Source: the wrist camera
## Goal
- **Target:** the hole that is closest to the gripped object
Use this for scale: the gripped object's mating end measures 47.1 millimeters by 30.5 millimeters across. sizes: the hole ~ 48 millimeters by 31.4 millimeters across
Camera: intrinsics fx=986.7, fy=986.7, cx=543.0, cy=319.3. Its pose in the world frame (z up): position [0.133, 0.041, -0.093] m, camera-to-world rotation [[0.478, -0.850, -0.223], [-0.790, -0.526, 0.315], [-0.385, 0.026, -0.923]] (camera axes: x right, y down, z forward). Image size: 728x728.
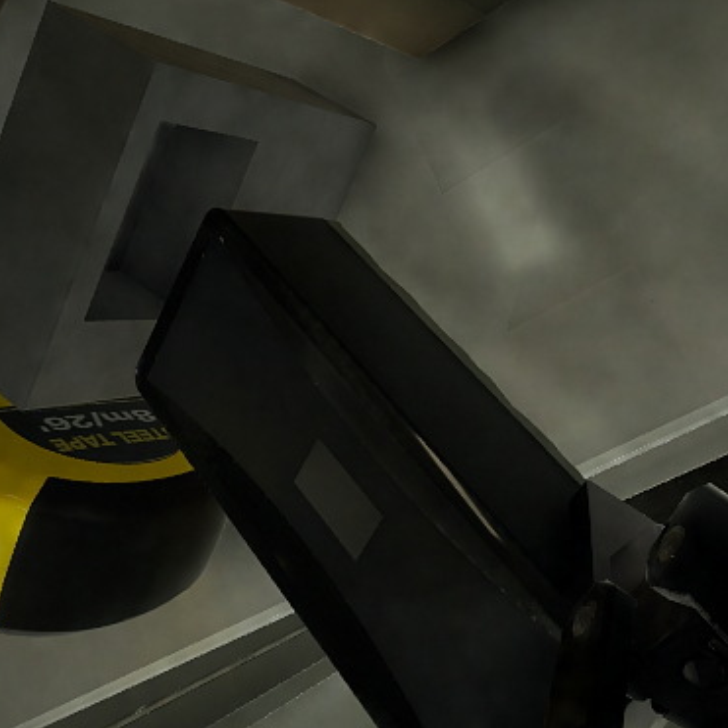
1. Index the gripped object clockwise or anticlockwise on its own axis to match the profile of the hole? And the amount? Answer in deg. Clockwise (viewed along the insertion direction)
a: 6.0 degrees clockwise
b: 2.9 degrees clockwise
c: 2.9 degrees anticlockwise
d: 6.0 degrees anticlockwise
a

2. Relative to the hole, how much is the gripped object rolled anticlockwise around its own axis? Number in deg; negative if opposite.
+6.0

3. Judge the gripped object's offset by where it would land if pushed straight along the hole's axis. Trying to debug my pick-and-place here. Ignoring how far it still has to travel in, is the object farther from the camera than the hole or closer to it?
Closer

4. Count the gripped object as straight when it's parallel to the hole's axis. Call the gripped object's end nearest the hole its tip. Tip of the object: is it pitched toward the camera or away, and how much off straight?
Away, 6.6°

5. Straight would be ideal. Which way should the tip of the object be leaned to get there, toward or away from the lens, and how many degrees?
Toward the lens, 6.6°

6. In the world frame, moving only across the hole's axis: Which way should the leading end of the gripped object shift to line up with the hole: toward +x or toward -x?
+x

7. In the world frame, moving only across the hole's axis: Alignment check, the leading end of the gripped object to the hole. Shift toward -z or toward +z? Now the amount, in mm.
-z, 3.0 mm

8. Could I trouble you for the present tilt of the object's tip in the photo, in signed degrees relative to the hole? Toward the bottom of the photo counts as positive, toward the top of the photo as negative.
-12.7°

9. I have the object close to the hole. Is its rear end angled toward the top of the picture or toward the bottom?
Bottom

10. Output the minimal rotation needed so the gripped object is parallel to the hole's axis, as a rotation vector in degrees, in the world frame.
[11, 1, 10]

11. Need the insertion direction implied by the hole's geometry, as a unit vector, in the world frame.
[-0.05, 1.00, 0.00]

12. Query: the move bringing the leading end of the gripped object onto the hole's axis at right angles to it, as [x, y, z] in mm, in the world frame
[4.7, 0.3, -3.0]

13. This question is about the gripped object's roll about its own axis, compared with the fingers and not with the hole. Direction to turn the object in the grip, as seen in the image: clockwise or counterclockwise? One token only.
clockwise

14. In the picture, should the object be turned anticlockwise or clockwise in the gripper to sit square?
clockwise

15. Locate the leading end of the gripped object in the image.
[229, 293]

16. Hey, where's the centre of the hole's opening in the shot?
[174, 227]

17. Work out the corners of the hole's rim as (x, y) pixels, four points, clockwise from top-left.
[160, 119], [258, 141], [186, 318], [82, 322]

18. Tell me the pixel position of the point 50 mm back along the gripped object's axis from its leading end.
[358, 447]

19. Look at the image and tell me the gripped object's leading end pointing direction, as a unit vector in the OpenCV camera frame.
[-0.65, -0.61, 0.45]

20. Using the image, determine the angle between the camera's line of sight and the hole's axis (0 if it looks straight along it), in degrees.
50.9 degrees

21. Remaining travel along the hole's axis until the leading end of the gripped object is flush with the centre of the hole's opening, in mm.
22.9 mm

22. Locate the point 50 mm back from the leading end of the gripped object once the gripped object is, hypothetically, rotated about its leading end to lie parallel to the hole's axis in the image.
[406, 410]

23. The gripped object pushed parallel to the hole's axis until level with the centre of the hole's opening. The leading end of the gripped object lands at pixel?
[157, 245]

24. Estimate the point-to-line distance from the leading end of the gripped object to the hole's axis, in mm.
5.6 mm
